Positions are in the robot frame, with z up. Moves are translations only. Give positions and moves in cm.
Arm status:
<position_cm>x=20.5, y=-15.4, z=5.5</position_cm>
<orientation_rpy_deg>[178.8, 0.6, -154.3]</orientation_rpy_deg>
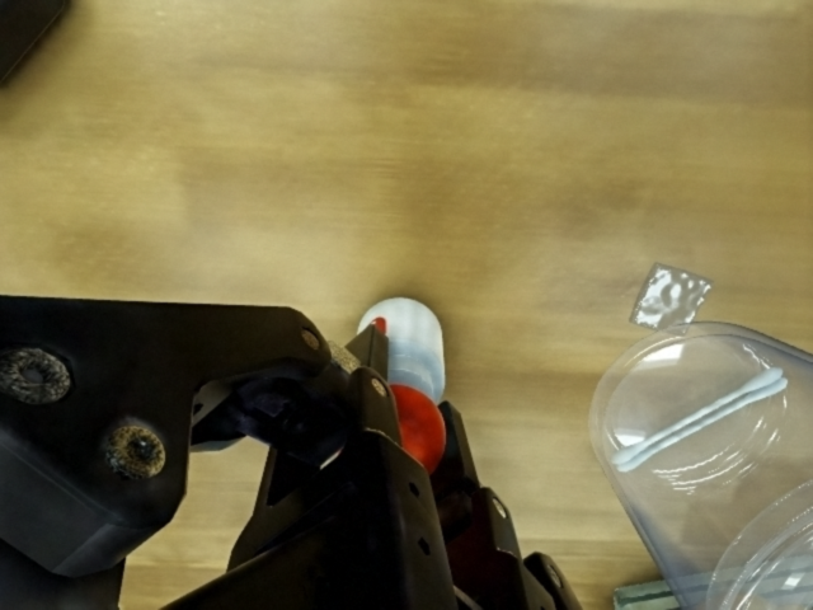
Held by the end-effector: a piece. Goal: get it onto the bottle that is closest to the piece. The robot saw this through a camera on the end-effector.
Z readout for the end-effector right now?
5.5 cm

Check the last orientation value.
[178.8, 0.6, -154.3]

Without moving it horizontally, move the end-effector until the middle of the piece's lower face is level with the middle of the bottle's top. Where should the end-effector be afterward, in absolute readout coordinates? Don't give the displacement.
x=20.5, y=-15.4, z=4.3
